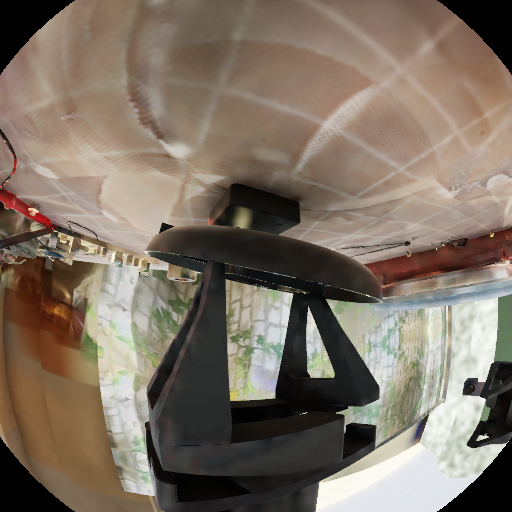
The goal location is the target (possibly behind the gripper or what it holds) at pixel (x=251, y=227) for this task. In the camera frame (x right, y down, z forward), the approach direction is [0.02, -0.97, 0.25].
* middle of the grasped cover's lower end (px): [263, 259]
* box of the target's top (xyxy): [205, 203, 304, 243]
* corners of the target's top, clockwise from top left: [231, 203], [304, 222], [264, 243], [205, 232]
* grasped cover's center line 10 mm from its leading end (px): [259, 276]
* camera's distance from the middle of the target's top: 13.5 cm
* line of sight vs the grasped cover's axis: 81°
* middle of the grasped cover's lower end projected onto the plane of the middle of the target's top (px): [263, 222]

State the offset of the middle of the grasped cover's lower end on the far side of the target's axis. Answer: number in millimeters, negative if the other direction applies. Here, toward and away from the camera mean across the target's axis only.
-7.9

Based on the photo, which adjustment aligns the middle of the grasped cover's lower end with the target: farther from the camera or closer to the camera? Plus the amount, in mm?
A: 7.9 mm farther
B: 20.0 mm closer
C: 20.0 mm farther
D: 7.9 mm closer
A

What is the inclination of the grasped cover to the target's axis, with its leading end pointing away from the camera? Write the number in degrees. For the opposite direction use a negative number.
-5

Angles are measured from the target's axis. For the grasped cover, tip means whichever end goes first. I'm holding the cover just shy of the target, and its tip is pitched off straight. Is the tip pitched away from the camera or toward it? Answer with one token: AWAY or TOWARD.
TOWARD

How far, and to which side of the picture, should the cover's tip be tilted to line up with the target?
11° to the left
